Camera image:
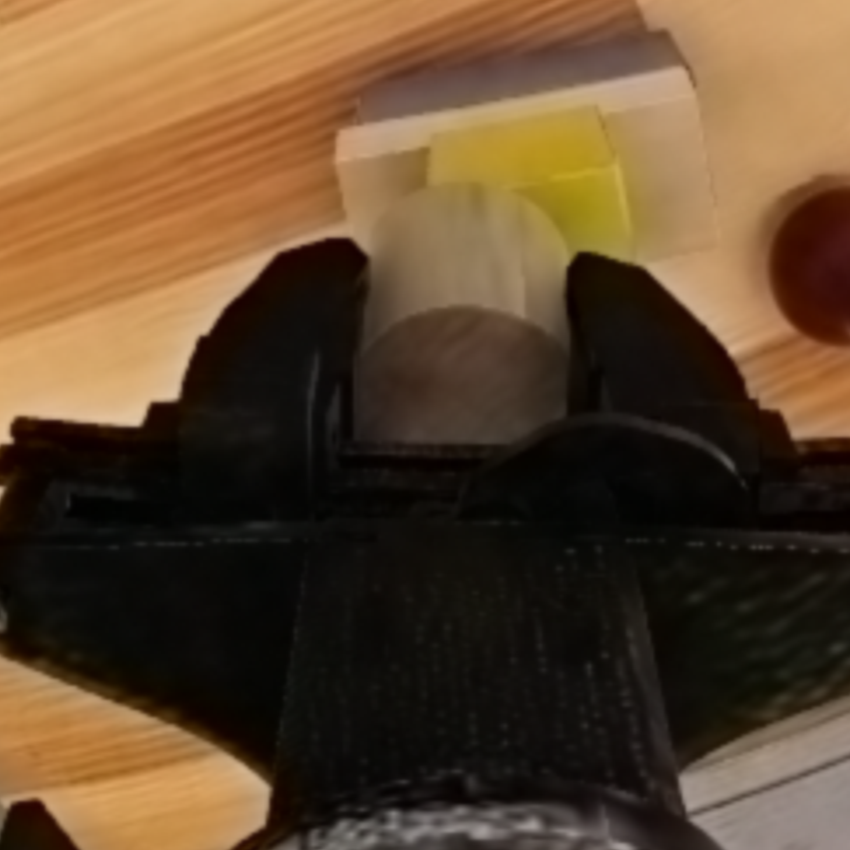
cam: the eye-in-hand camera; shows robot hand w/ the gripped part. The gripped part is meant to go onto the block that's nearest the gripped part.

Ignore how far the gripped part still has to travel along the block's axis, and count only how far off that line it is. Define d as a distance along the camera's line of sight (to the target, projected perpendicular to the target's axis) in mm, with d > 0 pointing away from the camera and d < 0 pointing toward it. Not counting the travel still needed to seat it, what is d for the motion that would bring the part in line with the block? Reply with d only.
4.1

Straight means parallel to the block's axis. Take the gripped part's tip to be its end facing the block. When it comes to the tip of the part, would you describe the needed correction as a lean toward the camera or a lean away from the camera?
Away

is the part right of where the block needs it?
no
